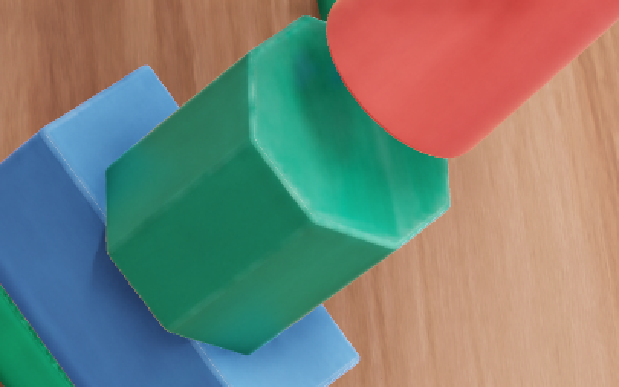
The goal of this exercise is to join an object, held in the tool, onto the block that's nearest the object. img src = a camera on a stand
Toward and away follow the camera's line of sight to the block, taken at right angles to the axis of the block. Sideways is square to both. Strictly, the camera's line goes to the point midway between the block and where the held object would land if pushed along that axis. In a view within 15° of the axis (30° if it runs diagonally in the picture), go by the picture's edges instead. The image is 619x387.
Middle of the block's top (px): (352, 128)
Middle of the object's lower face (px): (401, 77)
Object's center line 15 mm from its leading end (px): (467, 18)
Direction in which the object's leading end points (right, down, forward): [-0.64, 0.55, 0.54]
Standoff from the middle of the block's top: 14.3 mm
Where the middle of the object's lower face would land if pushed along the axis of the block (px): (344, 121)
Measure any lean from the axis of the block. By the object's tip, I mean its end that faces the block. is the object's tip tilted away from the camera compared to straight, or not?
no
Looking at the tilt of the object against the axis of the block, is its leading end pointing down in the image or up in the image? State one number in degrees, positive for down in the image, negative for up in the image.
4
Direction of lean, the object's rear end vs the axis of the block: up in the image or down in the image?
Up
